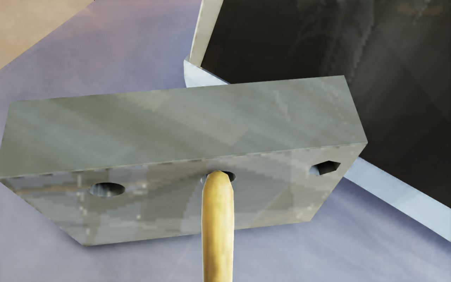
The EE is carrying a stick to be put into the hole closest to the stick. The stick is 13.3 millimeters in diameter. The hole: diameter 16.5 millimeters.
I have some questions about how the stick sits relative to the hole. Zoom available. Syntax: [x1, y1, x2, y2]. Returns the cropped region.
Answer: [150, 102, 330, 282]
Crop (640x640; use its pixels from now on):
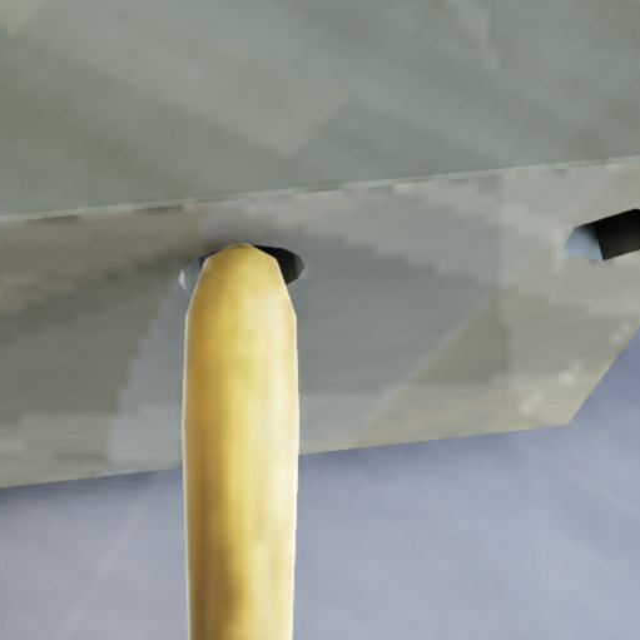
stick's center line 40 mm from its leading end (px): [240, 588]
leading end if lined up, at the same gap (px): [242, 281]
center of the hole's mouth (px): [241, 273]

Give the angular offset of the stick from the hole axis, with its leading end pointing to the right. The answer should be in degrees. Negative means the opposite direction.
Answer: 6
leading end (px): [241, 248]
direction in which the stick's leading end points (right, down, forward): [-0.01, -0.86, 0.50]
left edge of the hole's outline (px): [178, 280]
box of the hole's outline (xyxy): [177, 245, 304, 298]
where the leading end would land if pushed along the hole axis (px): [240, 240]
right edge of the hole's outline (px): [304, 265]
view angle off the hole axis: 67 degrees

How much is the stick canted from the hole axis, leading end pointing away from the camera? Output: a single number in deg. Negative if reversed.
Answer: 1
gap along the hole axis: 1 mm

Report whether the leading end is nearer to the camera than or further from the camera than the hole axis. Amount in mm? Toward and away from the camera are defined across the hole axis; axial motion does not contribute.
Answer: nearer, 10 mm

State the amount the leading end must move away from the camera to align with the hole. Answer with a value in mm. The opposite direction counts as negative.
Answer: 10
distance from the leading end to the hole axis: 10 mm
